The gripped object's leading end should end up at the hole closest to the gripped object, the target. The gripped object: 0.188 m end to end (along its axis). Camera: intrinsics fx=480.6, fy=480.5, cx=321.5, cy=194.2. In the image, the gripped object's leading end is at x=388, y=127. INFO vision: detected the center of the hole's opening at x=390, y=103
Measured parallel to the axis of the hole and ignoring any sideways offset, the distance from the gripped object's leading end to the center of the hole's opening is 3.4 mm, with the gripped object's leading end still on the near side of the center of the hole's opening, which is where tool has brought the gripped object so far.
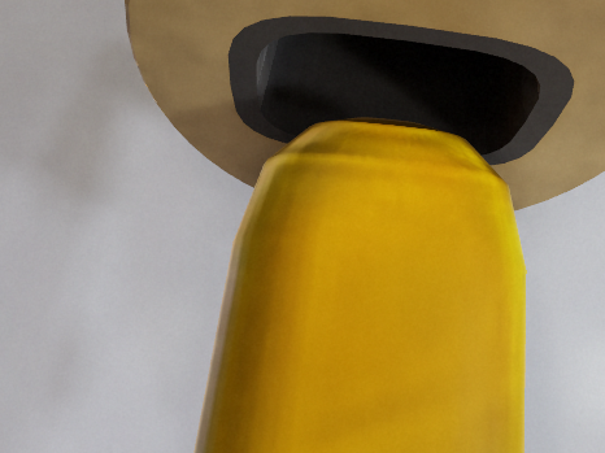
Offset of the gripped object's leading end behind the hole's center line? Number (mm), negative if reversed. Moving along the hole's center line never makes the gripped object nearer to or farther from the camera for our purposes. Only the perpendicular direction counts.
0.3
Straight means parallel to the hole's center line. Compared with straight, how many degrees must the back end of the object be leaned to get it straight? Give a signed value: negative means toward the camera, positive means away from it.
-15°
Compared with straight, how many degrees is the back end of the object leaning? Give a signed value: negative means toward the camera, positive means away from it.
+15°
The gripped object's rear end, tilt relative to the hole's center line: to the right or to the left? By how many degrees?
0°
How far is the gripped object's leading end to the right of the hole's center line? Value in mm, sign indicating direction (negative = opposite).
0.0
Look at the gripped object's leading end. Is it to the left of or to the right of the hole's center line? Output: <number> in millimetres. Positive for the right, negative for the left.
0.0
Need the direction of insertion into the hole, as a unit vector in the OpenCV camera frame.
[0.13, -0.85, 0.51]
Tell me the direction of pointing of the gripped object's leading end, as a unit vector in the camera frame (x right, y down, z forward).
[0.12, -0.95, 0.28]
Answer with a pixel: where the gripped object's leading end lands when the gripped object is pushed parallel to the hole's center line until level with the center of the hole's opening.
x=390, y=104
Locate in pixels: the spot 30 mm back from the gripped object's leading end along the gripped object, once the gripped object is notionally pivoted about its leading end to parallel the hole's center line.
x=364, y=425
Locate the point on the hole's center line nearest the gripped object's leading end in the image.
x=388, y=126
